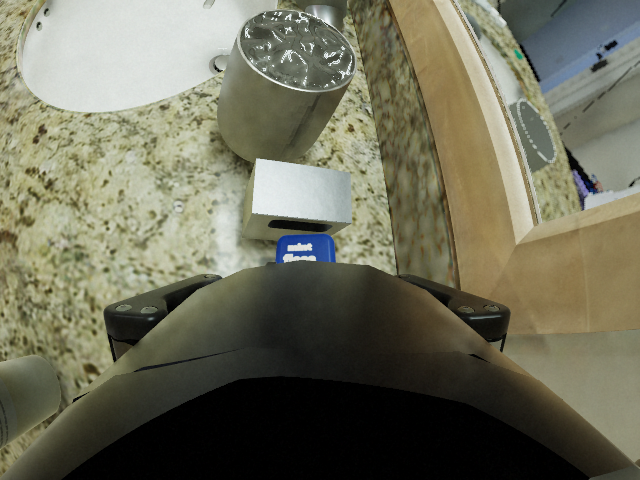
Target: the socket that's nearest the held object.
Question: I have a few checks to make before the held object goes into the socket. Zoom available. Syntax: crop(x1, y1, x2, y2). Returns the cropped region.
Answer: crop(230, 170, 380, 320)
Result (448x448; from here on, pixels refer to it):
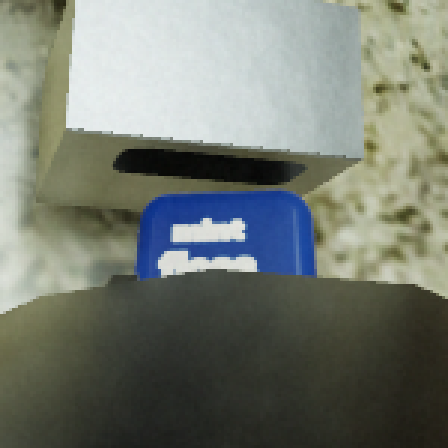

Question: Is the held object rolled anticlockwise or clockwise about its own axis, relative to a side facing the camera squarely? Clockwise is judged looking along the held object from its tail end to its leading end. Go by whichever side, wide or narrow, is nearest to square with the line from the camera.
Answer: Anticlockwise

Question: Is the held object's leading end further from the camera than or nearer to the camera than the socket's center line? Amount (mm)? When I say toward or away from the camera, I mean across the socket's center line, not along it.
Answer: Hard to tell from this view: probably between 13 mm nearer and 2 mm nearer. I'd look again from closer, or from another side.

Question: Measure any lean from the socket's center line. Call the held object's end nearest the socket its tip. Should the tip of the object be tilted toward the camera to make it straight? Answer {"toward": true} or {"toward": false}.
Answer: {"toward": true}

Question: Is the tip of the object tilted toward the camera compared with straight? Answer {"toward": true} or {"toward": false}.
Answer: {"toward": false}

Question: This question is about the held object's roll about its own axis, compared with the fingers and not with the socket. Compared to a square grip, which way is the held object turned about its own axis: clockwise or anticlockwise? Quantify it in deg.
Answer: 7 degrees anticlockwise

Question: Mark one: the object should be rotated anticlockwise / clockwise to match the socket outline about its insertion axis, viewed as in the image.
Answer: clockwise

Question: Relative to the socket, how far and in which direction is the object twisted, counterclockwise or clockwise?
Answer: It's twisted 23° counterclockwise.

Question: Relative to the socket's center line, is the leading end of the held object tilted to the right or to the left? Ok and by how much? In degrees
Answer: 0 degrees

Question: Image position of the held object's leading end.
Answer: [227, 202]

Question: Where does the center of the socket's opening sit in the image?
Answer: [209, 168]

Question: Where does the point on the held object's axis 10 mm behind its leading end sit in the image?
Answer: [226, 244]

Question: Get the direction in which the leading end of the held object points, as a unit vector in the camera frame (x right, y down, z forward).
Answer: [0.00, -0.89, 0.45]

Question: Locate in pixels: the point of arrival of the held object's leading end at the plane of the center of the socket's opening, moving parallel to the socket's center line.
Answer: [228, 160]

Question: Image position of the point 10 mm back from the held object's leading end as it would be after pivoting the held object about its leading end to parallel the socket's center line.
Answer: [227, 248]

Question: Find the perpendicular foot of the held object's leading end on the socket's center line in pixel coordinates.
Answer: [208, 208]
